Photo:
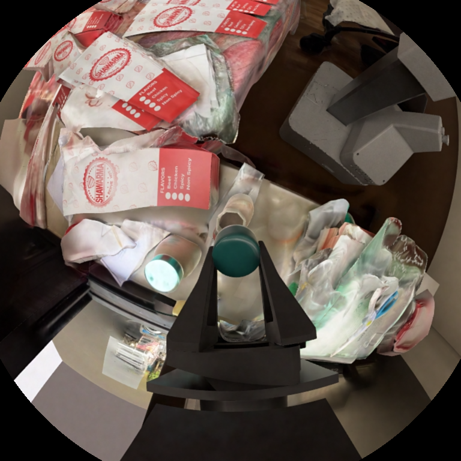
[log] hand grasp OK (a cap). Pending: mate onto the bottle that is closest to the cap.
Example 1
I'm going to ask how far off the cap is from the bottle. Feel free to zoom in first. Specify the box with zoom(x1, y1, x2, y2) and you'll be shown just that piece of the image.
zoom(180, 170, 280, 270)
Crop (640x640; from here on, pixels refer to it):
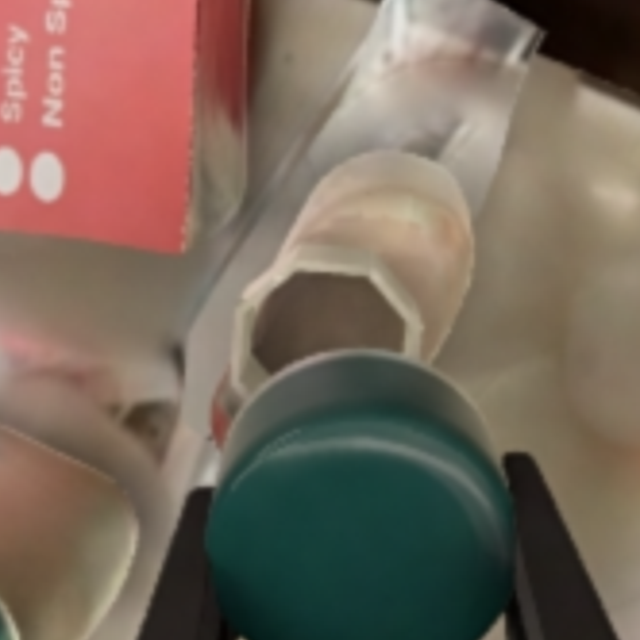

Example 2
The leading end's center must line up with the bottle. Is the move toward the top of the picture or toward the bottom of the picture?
Up

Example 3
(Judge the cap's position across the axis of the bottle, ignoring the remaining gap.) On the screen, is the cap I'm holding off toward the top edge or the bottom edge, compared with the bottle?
bottom

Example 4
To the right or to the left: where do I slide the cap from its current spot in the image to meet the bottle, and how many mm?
To the left, 5 mm

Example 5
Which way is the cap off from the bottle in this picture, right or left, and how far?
Right, 5 mm

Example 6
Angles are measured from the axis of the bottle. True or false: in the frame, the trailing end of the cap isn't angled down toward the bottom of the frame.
False

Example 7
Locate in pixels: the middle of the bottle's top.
(325, 355)

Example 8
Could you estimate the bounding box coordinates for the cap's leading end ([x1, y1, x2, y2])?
[220, 349, 498, 599]

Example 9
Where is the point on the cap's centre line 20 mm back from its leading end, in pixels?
(363, 555)

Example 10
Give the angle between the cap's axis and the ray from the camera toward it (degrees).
25 degrees

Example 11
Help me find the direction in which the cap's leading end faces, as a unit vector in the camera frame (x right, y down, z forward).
[0.00, -0.35, 0.94]

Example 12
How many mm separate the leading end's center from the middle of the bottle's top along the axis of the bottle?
Can't tell exactly from nearly end-on: about 24 to 42 mm. A look from the side would help.

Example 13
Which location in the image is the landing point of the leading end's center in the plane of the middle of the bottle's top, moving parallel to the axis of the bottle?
(360, 415)
